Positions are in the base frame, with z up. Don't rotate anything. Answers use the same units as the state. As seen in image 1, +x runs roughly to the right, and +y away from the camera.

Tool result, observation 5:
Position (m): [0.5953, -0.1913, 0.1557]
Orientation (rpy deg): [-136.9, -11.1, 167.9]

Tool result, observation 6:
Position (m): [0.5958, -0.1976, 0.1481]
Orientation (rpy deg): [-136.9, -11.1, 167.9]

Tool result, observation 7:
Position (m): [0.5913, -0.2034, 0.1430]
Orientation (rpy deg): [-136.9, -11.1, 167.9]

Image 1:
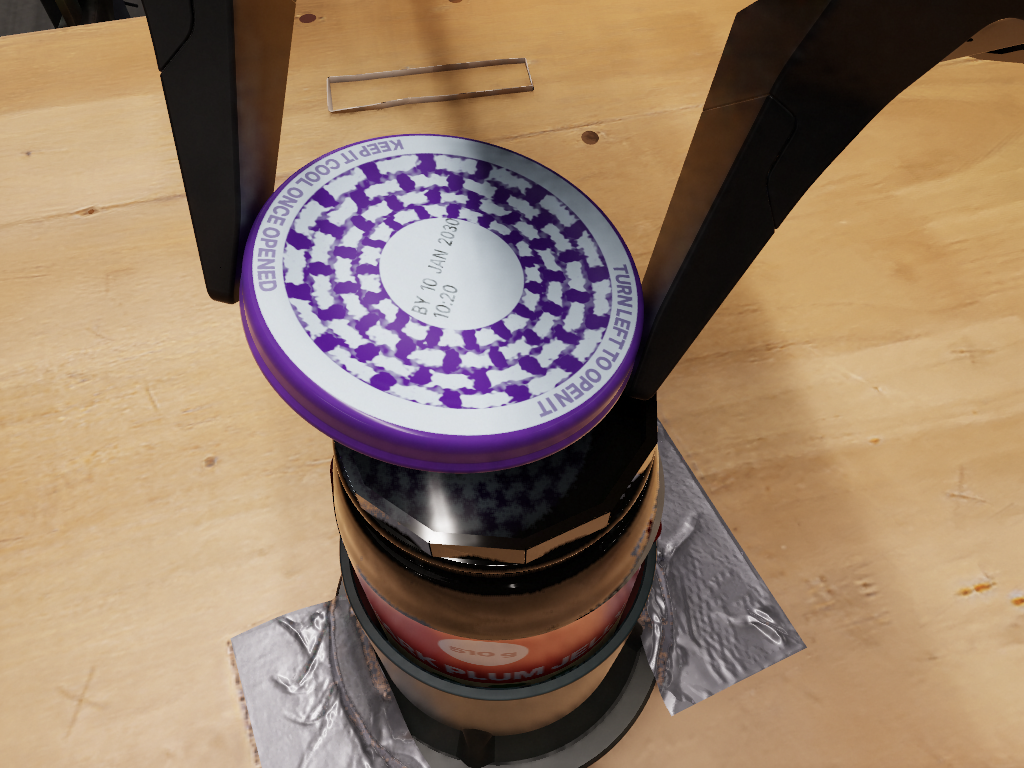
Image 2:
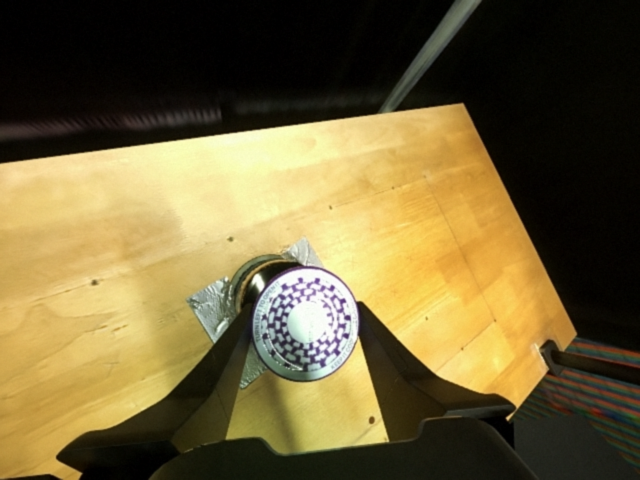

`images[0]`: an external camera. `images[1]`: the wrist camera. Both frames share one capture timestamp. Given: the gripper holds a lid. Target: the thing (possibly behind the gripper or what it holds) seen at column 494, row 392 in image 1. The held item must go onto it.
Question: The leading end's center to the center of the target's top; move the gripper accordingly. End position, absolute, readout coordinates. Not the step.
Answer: [0.5984, -0.2133, 0.1274]

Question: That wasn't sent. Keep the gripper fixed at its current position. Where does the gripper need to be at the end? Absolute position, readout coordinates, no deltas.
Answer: [0.5913, -0.2034, 0.1430]

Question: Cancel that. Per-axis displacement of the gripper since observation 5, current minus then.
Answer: [-0.0040, -0.0121, -0.0127]
